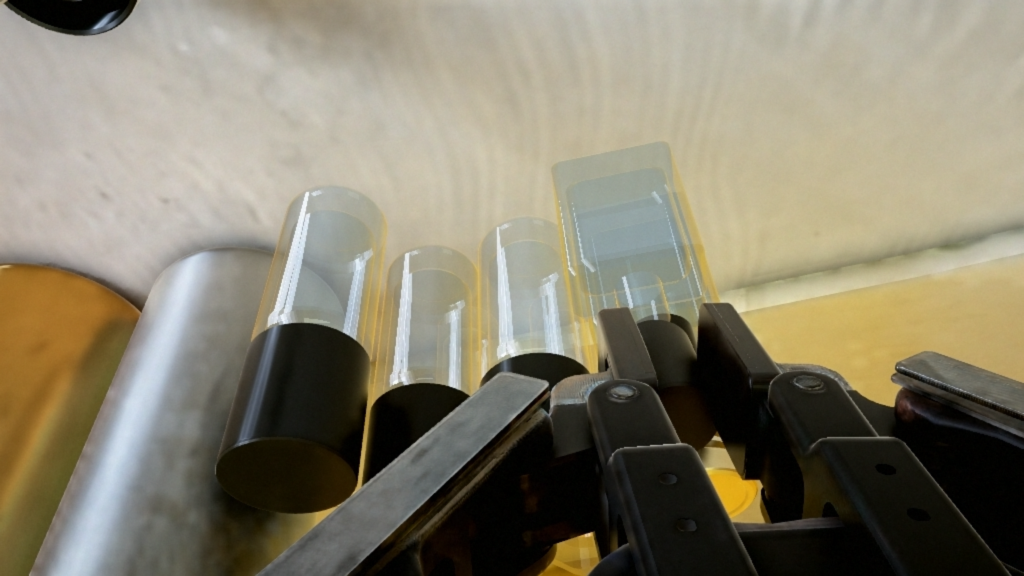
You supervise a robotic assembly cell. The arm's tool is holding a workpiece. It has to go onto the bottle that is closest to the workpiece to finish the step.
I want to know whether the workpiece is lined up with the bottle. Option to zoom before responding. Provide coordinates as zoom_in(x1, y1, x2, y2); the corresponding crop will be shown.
zoom_in(520, 290, 750, 520)
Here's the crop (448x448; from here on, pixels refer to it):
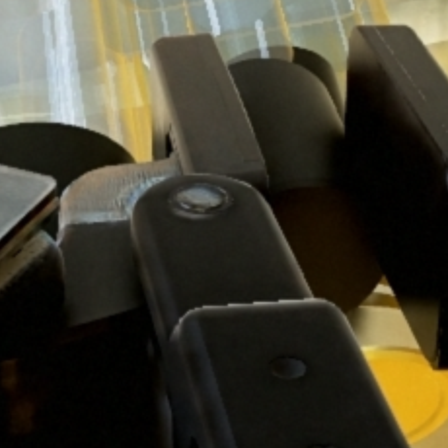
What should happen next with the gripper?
Swing the workpiece's rear end 4° left and 17° farther from the camera, pivoting on its leading end. Shift the workpiece 2.4 mm closer to the camera. Then push it straight on.
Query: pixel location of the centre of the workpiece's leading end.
(257, 125)
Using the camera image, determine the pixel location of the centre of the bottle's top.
(244, 60)
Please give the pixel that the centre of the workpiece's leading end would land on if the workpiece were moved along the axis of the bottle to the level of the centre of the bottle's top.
(245, 73)
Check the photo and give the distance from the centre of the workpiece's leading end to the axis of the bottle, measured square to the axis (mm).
2.4
